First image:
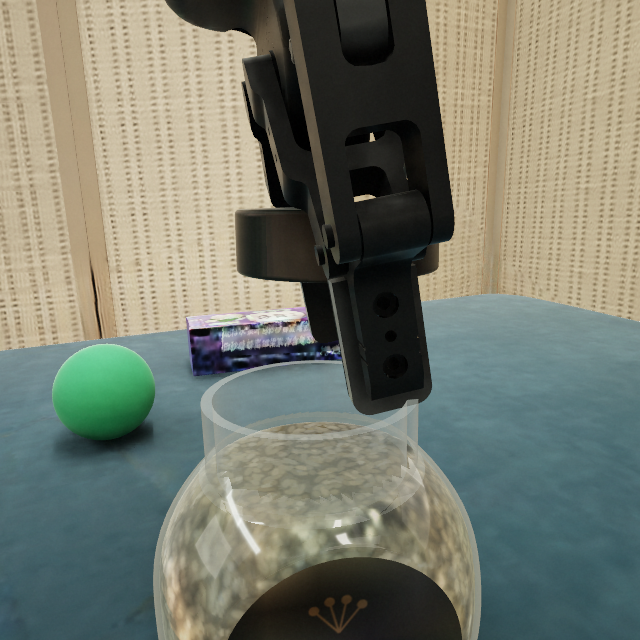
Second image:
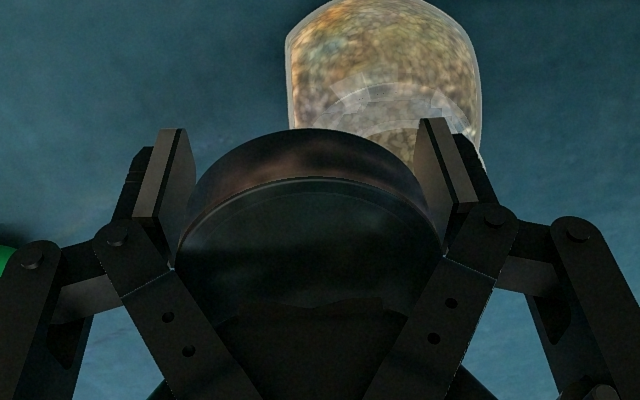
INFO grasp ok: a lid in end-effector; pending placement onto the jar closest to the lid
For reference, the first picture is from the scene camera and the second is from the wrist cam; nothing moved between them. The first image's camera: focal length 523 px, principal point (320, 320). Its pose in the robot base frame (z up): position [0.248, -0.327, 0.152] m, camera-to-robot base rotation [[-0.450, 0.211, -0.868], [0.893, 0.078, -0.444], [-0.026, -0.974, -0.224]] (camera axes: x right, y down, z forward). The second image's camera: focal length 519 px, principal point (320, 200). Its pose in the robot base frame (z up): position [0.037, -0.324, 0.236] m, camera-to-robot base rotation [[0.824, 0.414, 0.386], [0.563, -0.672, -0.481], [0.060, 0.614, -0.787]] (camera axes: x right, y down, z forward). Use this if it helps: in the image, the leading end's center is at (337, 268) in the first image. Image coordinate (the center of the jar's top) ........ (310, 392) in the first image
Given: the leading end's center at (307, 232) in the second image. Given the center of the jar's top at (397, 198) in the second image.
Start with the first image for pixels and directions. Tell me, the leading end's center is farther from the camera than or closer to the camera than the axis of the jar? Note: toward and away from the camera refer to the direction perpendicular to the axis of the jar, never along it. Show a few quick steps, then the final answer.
The first image: leading end at (337, 268), jar at (310, 392)
The second image: leading end at (307, 232), jar at (397, 198)
Let g be the gap along the axis, d the offset away from the first image's camera, and s the offset to the right in the first image
s ≈ 9.2 mm
In the first image it looks 40.3 mm out along the axis: 0.93 g + 0.35 d - 0.01 s = 40.3
In the second image it looks -25.8 mm across the axis (right is positive): -0.9 d + 0.43 s = -25.8
Solving: g = 31.0 mm, d = 33.1 mm
So: Farther
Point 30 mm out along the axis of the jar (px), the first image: (306, 287)
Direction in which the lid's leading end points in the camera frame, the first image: [0.02, 0.98, 0.22]
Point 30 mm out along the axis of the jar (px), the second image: (415, 261)
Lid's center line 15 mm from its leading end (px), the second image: (310, 271)
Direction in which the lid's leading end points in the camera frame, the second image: [-0.06, -0.61, 0.79]
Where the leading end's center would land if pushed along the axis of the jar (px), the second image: (303, 168)
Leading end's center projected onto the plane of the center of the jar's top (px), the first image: (338, 357)

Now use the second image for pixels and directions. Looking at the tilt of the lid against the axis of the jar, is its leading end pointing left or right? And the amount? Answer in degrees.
0°
